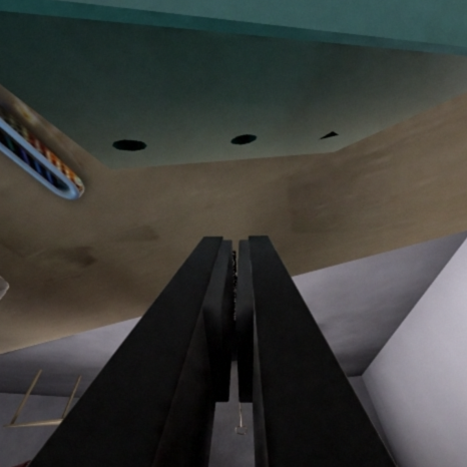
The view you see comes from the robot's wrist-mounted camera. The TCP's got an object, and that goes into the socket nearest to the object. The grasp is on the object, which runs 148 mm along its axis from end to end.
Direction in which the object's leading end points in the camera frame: [-0.02, -0.85, -0.53]
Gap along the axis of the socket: 30.3 mm
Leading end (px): [234, 250]
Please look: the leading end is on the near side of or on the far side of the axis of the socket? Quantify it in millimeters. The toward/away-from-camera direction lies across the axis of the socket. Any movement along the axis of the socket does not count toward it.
Near side, 0.3 mm
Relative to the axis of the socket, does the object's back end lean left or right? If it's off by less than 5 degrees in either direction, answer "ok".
Left
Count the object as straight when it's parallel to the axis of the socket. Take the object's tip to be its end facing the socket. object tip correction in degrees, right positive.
-7
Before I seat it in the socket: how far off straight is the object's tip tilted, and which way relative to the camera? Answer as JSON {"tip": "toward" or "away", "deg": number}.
{"tip": "toward", "deg": 14}
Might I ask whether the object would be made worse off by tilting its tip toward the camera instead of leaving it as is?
Yes
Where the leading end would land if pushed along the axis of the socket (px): [217, 143]
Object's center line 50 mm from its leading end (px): [238, 348]
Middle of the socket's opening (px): [243, 139]
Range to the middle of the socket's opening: 6.4 cm
